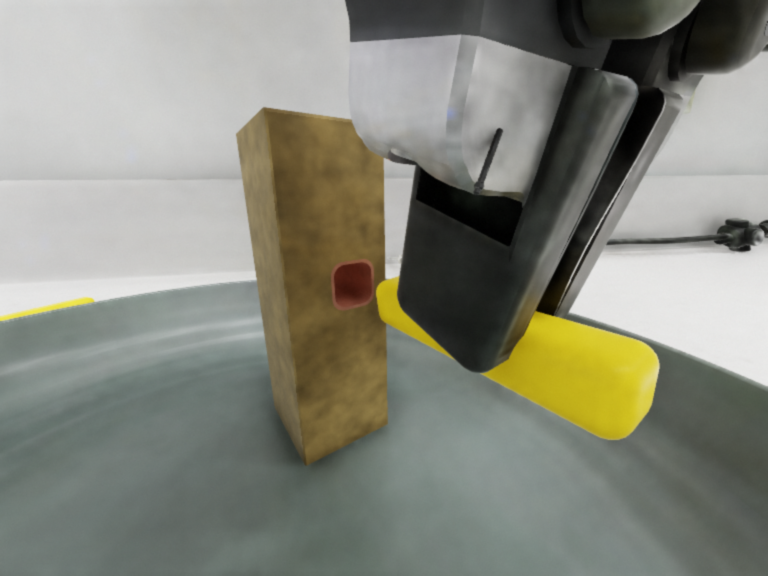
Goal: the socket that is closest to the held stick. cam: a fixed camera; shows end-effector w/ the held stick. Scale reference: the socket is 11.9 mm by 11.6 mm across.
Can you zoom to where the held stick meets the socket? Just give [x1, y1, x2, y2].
[310, 220, 430, 340]
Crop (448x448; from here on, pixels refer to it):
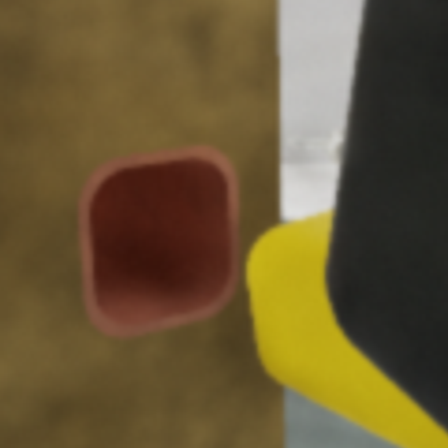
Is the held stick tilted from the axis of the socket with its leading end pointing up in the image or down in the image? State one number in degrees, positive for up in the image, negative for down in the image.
-0.8
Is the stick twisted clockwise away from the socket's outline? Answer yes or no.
No
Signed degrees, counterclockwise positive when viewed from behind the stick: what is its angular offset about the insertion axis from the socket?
+7.0
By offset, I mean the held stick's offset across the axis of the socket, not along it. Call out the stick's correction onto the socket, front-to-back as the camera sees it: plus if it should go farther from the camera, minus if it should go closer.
-5.0 mm
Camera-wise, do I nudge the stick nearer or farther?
nearer
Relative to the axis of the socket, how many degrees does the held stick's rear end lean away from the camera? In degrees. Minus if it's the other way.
-1.0
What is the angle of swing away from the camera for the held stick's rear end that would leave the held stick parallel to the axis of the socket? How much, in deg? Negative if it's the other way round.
1.0
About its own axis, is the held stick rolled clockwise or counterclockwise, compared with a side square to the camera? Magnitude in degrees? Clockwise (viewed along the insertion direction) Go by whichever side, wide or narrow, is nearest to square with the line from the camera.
35.7° counterclockwise
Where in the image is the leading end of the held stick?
(302, 285)
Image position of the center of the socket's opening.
(163, 241)
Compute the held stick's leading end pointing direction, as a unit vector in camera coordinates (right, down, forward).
[-0.56, -0.21, 0.80]
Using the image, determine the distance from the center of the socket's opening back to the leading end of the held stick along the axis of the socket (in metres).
0.0107
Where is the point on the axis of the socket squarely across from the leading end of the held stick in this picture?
(242, 277)
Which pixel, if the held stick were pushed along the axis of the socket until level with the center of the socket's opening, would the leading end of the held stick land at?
(220, 250)
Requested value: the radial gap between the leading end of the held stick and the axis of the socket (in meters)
0.0051
